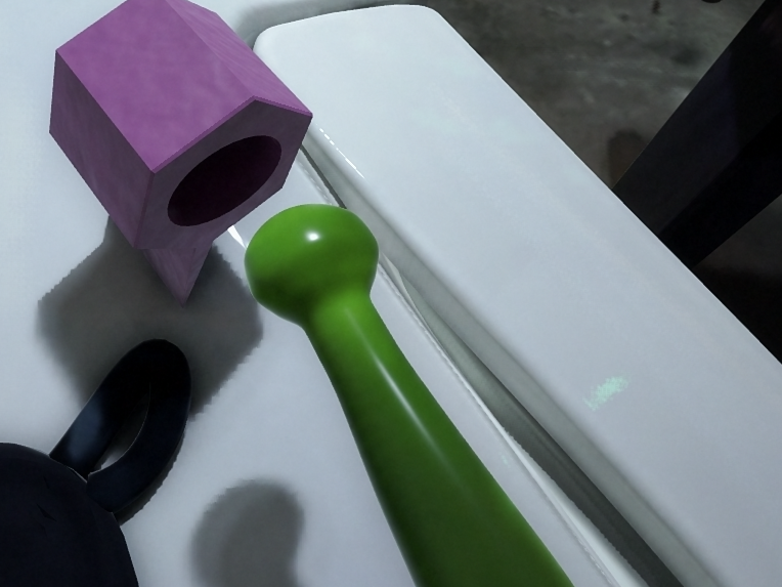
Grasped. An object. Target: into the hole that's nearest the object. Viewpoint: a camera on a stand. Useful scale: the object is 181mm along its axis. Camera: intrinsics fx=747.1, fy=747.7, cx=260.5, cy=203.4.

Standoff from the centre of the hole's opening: 16.7 mm
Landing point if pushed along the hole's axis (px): (225, 139)

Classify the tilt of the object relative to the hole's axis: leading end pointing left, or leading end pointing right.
Right

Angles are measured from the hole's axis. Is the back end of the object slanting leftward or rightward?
It slants leftward.
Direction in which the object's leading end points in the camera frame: [-0.38, -0.82, 0.43]
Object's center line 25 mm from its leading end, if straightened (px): (399, 340)
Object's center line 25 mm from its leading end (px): (360, 363)
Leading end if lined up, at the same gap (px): (284, 250)
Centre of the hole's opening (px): (226, 181)

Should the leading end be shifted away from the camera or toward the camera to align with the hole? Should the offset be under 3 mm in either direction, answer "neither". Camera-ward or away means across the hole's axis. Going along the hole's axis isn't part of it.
Away
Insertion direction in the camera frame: [-0.59, -0.70, 0.40]
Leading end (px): (288, 212)
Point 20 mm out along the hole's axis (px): (297, 265)
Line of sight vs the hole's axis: 63°
